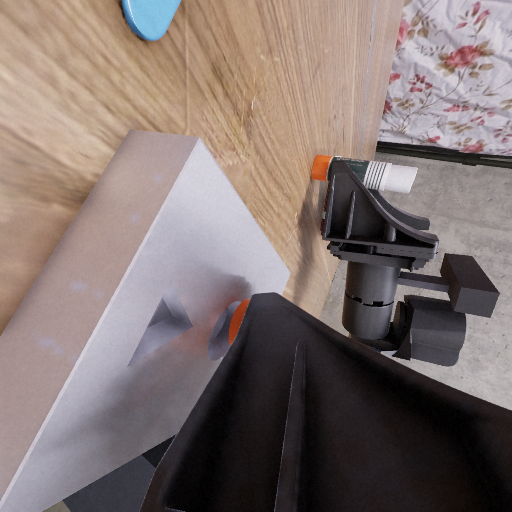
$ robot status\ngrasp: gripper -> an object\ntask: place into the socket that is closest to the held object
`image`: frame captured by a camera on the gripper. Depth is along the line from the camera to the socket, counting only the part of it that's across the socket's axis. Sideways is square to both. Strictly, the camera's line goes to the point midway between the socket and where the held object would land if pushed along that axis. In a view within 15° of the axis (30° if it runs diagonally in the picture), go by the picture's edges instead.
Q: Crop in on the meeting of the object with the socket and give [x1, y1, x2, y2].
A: [170, 260, 320, 410]
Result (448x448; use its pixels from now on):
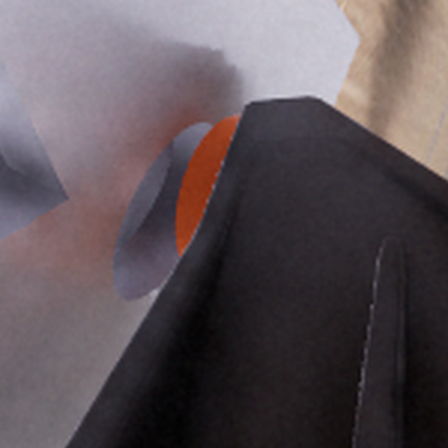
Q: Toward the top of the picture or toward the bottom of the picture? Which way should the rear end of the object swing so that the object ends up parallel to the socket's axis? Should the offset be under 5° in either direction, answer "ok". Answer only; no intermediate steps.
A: Down
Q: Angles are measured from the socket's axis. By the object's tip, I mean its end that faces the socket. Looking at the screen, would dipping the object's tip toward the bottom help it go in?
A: No
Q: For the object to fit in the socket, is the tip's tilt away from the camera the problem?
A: Yes
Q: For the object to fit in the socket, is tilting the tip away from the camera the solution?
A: No
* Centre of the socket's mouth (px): [172, 209]
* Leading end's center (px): [225, 196]
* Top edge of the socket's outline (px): [213, 125]
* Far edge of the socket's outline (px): [202, 222]
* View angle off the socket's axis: 67°
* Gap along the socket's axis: 7.8 mm
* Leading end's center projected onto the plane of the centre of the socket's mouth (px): [186, 177]
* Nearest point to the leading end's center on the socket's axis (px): [211, 229]
